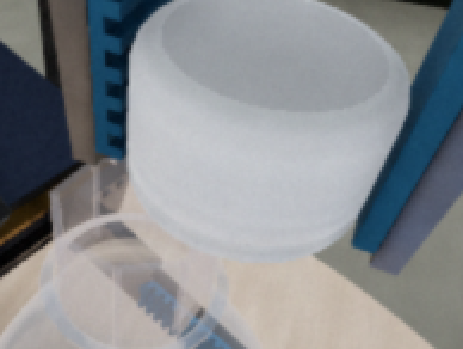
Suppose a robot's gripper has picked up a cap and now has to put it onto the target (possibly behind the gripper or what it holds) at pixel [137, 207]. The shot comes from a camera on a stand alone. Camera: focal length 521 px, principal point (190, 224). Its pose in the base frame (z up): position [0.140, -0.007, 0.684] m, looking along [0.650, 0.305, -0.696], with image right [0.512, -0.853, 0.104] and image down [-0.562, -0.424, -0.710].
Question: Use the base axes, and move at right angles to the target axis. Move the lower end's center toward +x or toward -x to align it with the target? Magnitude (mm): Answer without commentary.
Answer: 7 mm -x
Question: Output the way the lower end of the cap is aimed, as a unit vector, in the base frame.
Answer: [0.05, 0.03, -1.00]
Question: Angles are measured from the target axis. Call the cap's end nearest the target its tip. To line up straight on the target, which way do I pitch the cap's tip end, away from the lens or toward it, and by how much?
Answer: Toward the lens, 3°
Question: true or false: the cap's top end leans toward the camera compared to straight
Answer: true
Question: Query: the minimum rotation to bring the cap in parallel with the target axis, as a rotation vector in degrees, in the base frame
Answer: [-2, 3, 0]
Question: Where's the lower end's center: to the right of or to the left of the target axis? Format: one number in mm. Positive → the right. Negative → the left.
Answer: 15
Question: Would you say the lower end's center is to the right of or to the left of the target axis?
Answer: right
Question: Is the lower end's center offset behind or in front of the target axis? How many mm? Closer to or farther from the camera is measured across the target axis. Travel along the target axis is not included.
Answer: 0 mm
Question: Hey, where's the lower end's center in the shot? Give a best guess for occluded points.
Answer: (242, 182)
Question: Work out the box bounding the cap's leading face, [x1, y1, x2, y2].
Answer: [132, 116, 350, 270]
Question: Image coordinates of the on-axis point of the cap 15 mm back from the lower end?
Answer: (263, 94)
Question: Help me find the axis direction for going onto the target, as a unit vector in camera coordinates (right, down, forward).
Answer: [-0.10, 0.71, 0.70]
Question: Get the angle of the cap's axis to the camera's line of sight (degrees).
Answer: 48
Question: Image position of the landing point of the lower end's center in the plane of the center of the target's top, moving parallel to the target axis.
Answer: (233, 220)
